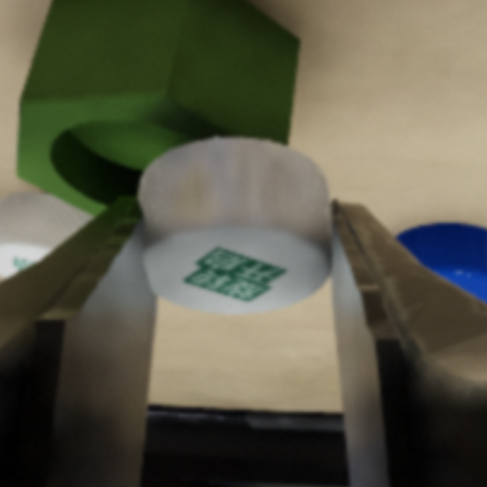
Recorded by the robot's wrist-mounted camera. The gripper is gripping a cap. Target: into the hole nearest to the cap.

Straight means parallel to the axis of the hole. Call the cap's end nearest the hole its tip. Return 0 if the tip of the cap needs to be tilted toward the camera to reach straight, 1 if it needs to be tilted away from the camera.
0
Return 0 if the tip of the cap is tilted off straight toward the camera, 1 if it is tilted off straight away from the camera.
1
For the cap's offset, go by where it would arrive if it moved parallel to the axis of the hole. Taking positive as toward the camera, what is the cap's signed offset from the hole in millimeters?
+6.3 mm
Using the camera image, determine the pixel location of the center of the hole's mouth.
[141, 173]
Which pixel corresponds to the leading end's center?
[234, 190]
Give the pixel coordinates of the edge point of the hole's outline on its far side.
[138, 214]
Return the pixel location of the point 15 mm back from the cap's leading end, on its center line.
[234, 274]
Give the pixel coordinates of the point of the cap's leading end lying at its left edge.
[139, 182]
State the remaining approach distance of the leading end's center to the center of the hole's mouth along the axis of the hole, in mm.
3.6 mm
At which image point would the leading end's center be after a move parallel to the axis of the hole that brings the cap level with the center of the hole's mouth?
[237, 171]
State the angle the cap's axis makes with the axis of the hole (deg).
8°
